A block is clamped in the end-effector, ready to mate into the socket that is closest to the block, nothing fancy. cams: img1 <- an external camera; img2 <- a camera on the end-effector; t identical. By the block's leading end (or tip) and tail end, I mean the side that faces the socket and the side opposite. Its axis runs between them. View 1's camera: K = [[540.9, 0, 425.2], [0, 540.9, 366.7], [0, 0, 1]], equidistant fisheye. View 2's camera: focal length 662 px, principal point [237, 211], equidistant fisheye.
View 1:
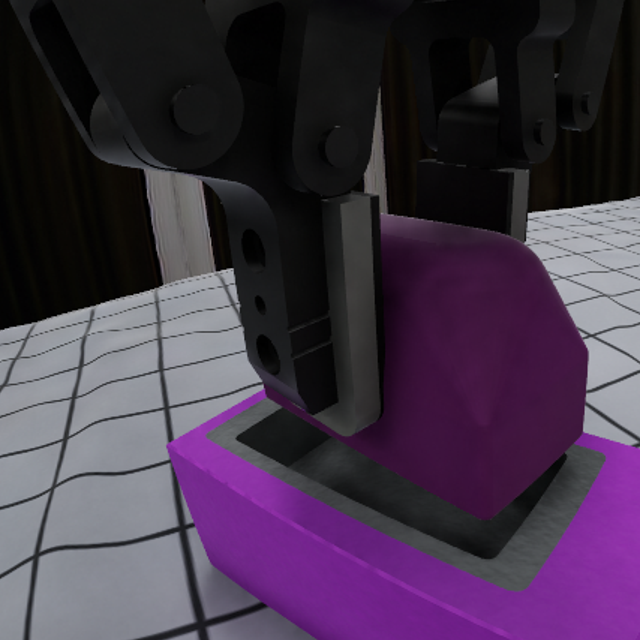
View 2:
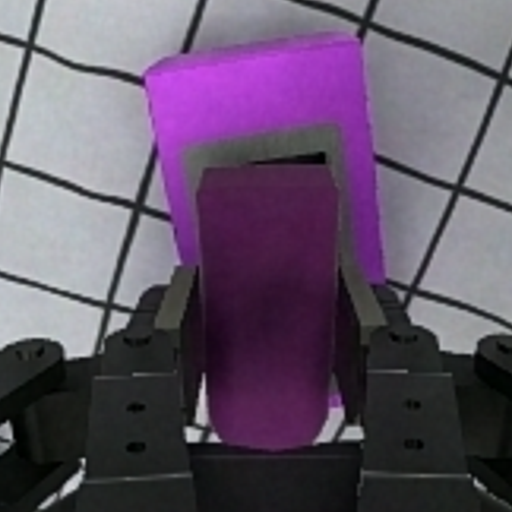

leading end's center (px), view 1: [410, 415]
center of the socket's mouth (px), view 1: [391, 448]
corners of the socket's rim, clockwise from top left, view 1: [231, 437], [332, 377], [572, 454], [491, 563]
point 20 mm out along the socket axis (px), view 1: [383, 360]
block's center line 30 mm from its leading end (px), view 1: [400, 268]
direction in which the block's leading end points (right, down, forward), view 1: [0.05, 0.90, 0.44]
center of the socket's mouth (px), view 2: [281, 278]
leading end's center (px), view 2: [266, 282]
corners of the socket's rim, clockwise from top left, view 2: [198, 170], [329, 150], [353, 371], [238, 387]
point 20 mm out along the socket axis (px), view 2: [284, 313]
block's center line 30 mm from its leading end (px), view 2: [267, 344]
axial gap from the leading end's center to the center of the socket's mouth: 7 mm
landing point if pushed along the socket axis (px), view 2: [266, 271]
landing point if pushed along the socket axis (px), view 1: [412, 443]

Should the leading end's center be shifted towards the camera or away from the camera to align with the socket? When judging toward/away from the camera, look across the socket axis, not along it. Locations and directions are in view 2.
away

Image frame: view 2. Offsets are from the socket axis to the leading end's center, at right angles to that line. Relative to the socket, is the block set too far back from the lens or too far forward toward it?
Too far forward toward the lens, 2 mm.

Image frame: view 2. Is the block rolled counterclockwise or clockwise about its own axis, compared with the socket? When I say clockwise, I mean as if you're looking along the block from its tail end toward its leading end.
clockwise

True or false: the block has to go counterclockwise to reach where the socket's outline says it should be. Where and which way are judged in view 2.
True.

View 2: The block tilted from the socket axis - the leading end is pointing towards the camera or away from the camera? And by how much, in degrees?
towards, 1°

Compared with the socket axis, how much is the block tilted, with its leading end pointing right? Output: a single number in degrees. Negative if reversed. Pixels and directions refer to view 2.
1

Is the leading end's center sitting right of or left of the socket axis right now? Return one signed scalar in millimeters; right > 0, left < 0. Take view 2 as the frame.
-4

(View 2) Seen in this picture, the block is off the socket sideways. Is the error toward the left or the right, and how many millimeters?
Toward the left, 4 mm

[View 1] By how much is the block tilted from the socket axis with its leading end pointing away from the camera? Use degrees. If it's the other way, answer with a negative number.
-1

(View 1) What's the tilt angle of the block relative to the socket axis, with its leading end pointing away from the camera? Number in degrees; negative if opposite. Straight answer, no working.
-1
